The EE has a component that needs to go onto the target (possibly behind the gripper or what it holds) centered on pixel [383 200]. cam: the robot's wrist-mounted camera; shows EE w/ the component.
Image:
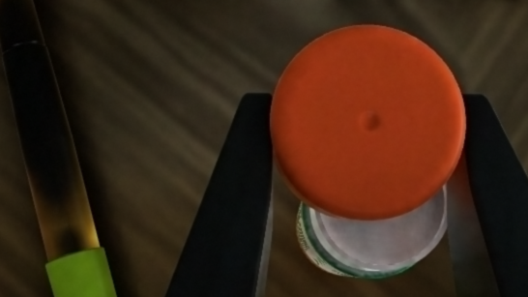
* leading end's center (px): (355, 134)
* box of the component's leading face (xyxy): [270, 51, 439, 219]
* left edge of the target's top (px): (313, 199)
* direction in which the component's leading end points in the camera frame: [-0.07, 0.09, 0.99]
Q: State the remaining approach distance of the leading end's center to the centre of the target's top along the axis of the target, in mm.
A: Hard to tell when looking along the axis: roughly 3 to 20 mm. A side view would settle it.
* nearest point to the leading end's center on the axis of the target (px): (392, 193)
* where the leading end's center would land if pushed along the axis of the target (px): (349, 146)
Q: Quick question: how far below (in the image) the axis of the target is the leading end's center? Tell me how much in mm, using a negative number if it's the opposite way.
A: -9
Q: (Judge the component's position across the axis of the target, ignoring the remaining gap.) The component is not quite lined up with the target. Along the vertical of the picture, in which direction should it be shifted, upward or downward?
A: Downward
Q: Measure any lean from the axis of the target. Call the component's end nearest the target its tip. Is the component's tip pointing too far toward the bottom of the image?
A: No
